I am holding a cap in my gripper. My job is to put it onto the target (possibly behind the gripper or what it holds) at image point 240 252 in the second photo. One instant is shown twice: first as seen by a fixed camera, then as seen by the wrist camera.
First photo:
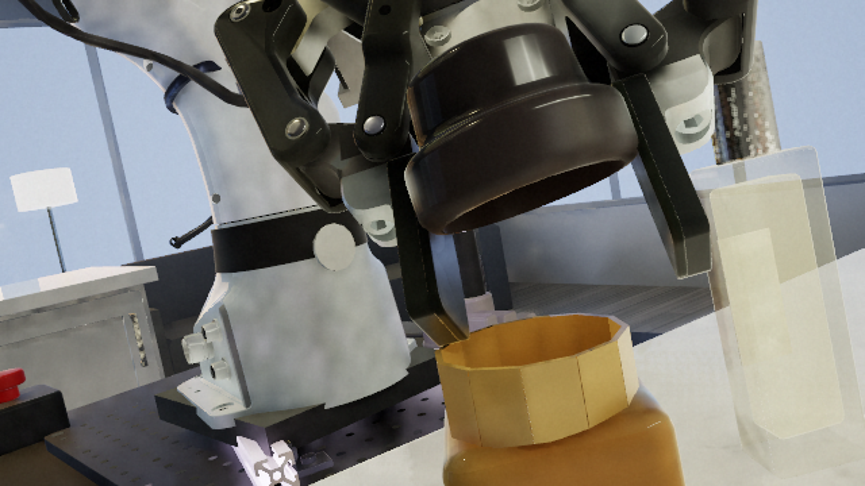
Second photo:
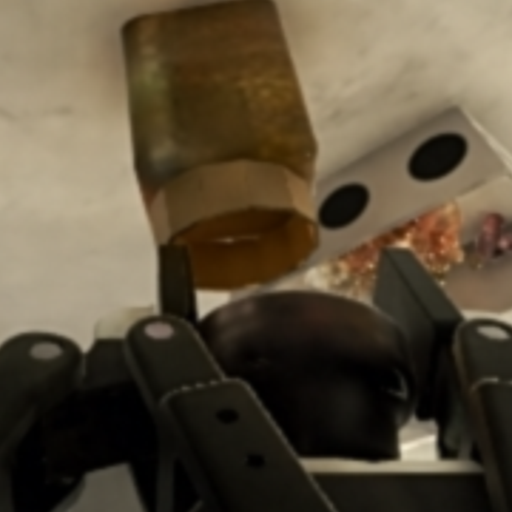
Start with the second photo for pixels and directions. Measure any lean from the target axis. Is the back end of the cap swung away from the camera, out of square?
No
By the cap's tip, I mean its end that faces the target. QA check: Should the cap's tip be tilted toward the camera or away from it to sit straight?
The tip should be tilted 13° toward the camera.
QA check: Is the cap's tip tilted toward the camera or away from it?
The tip is tilted 13° away from the camera.
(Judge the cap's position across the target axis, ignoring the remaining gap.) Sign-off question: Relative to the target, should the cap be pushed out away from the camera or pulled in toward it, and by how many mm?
Out away from the camera, 3.6 mm
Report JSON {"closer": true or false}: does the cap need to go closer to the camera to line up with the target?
{"closer": false}
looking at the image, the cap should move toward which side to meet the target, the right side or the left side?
the left side
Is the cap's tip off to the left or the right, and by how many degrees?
The right, 8°
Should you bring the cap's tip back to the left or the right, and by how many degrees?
The left, 8°
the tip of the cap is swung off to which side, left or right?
right
